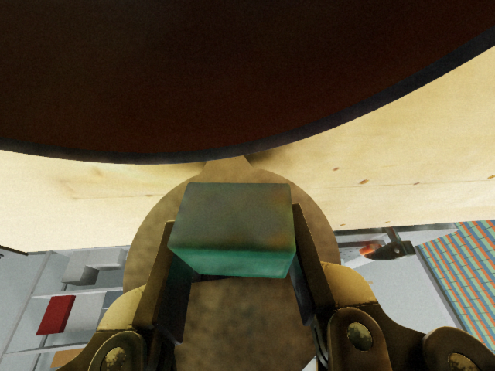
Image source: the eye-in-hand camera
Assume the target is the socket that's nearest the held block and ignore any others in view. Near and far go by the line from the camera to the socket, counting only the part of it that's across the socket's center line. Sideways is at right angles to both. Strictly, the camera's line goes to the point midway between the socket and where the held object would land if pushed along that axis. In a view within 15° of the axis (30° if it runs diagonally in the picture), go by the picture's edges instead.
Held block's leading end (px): [243, 248]
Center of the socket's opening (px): [231, 247]
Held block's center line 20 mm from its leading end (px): [239, 231]
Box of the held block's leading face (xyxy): [198, 223, 285, 279]
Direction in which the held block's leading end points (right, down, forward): [0.06, 0.61, 0.79]
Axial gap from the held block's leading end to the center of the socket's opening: 10.7 mm
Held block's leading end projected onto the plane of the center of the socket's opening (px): [244, 254]
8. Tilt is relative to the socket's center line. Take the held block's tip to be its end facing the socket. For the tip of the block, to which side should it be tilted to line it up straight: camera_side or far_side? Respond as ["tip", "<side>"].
["tip", "far_side"]
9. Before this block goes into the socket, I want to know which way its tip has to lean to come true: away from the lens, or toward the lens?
Away from the lens
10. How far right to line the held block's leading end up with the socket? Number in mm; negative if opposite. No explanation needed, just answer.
-5.7
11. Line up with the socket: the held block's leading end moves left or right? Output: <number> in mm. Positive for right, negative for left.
-5.7
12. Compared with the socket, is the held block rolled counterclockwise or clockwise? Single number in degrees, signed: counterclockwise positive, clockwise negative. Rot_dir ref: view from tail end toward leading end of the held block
-10
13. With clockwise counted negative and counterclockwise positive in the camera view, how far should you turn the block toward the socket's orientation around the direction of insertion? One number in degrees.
+10°
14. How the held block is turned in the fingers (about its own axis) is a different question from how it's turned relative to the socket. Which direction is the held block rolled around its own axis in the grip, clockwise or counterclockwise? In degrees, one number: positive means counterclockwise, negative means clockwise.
-9
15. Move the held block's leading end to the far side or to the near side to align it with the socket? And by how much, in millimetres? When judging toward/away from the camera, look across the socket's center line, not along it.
Far side, 5.8 mm
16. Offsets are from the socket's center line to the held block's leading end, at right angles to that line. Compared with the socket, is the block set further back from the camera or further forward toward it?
Further forward
